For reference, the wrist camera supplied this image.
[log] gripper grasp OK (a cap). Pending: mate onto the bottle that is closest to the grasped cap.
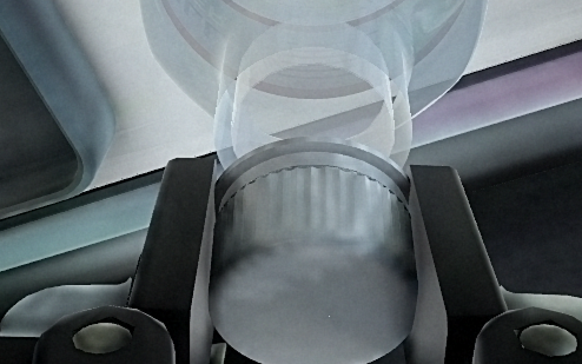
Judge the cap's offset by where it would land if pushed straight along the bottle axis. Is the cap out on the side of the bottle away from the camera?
Yes
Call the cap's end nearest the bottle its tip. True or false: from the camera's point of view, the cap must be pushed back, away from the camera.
False
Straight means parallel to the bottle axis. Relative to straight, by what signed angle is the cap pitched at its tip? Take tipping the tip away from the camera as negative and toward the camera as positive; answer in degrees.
+8°
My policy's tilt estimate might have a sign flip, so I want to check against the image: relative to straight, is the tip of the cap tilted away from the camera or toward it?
The tip is tilted toward the camera.
